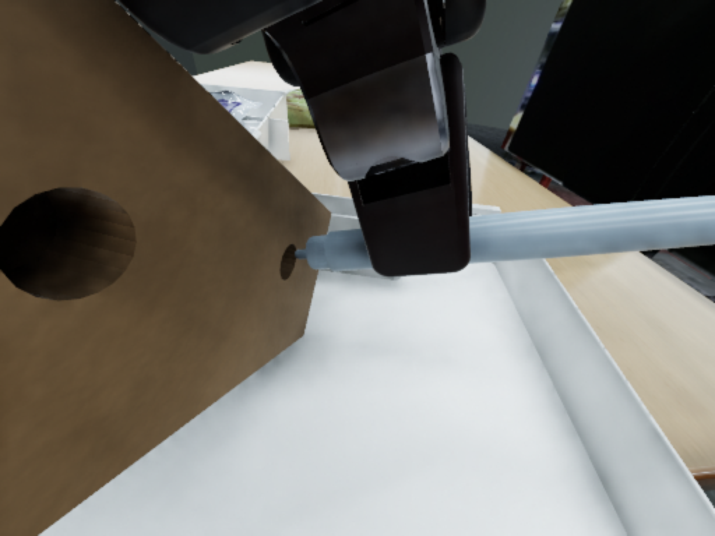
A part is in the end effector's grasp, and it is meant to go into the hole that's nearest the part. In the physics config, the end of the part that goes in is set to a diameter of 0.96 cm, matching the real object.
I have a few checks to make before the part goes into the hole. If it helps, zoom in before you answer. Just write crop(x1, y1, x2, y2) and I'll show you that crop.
crop(280, 180, 420, 320)
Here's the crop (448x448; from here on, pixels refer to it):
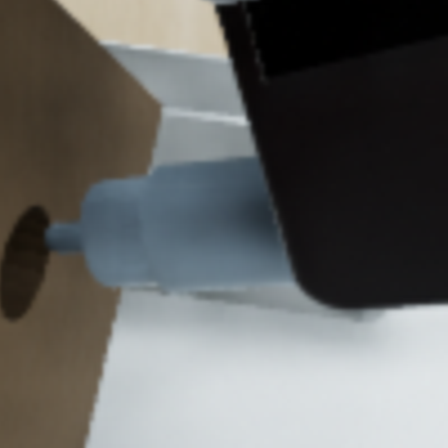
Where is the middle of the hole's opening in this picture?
(25, 263)
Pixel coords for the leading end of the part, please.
(46, 239)
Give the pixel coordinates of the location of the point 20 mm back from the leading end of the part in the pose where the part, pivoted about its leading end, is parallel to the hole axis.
(254, 288)
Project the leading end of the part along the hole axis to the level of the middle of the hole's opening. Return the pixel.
(35, 236)
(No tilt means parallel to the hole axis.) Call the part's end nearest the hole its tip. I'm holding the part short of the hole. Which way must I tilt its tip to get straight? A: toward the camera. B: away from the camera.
A
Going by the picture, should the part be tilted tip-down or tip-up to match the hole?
tip-up
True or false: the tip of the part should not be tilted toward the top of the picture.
False
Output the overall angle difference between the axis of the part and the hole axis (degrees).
20.9 degrees
